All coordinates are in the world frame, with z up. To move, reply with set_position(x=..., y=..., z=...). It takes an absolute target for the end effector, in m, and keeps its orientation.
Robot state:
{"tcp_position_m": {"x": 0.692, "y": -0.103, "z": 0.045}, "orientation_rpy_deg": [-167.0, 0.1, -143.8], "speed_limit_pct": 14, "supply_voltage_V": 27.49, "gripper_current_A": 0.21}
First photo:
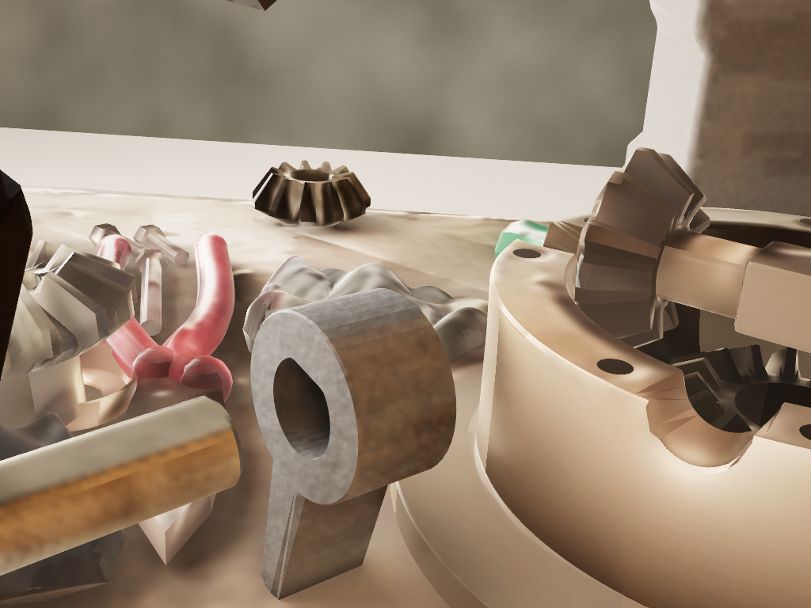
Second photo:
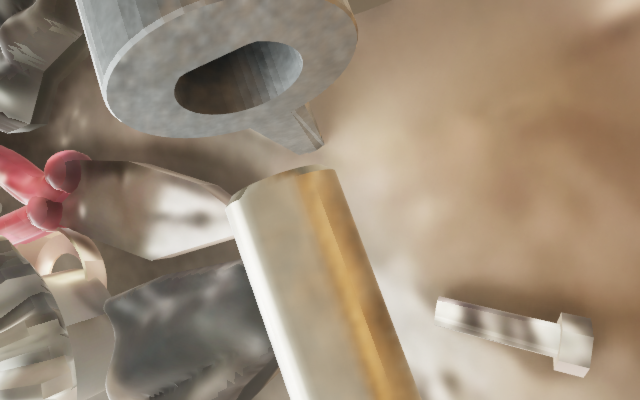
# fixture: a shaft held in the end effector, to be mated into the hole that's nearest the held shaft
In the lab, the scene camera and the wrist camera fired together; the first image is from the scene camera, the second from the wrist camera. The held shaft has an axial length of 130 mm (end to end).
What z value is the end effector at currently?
0.045 m
